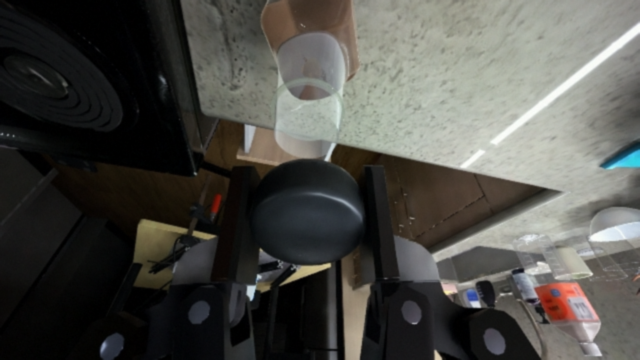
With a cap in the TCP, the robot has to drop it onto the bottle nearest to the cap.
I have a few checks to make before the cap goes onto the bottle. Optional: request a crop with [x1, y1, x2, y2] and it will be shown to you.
[200, 60, 430, 290]
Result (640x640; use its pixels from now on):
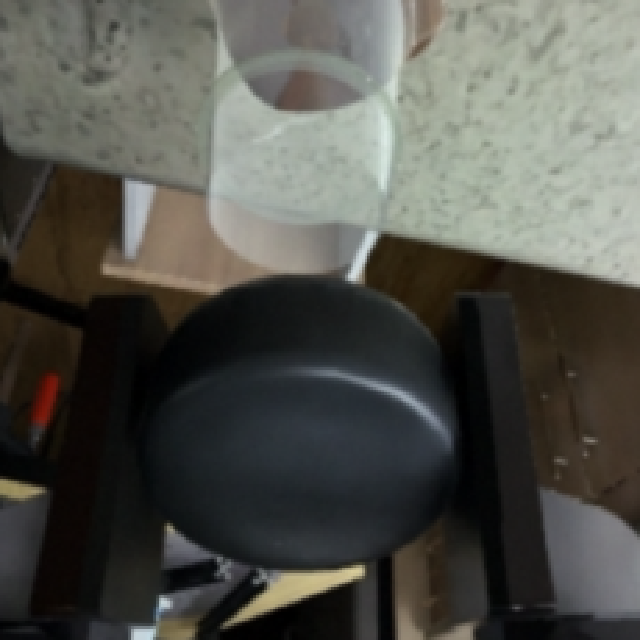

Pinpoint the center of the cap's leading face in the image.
(303, 394)

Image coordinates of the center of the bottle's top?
(296, 216)

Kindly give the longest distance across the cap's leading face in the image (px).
291 px

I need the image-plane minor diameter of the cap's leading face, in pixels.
215 px

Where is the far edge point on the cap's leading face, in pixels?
(296, 488)

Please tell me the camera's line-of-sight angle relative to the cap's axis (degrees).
42°

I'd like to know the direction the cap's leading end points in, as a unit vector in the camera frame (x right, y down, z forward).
[-0.01, -0.60, 0.80]

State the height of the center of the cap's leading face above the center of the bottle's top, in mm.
35 mm

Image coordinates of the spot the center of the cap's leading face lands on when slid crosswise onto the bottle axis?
(282, 393)

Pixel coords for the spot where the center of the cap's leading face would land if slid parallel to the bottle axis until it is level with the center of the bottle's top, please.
(313, 217)

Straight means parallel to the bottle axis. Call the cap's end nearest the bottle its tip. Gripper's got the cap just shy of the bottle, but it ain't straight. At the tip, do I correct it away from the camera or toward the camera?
Toward

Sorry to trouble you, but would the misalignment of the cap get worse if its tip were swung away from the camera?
Yes

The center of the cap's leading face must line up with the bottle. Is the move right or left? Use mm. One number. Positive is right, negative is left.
-3

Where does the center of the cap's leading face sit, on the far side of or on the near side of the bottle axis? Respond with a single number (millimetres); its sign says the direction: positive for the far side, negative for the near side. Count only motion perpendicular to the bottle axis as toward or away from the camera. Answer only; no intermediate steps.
0

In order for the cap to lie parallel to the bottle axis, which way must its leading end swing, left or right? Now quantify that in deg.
0°

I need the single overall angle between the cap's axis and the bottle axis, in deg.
17°
